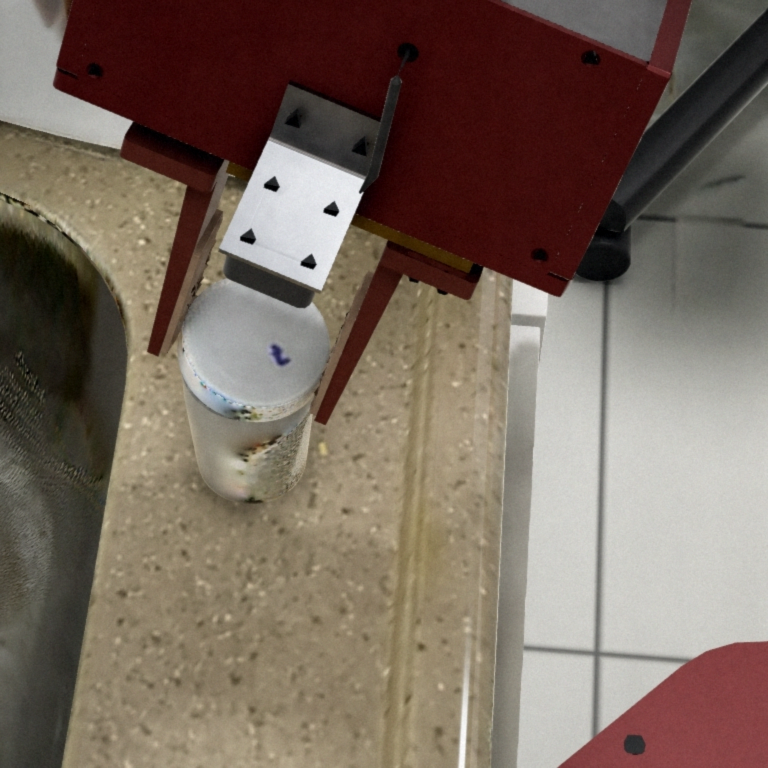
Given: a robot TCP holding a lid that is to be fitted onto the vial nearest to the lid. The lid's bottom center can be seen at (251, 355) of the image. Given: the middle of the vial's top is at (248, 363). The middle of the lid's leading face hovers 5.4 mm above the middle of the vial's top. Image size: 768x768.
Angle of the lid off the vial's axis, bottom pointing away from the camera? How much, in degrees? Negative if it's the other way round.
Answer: 8
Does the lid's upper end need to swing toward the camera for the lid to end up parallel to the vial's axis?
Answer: no
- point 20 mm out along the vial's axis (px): (247, 323)
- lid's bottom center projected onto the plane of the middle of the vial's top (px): (251, 365)
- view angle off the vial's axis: 35°
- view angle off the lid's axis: 28°
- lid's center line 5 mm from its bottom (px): (254, 347)
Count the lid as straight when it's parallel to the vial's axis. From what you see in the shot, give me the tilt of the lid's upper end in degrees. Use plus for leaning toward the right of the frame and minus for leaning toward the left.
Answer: 9°
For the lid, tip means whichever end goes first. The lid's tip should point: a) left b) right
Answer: b
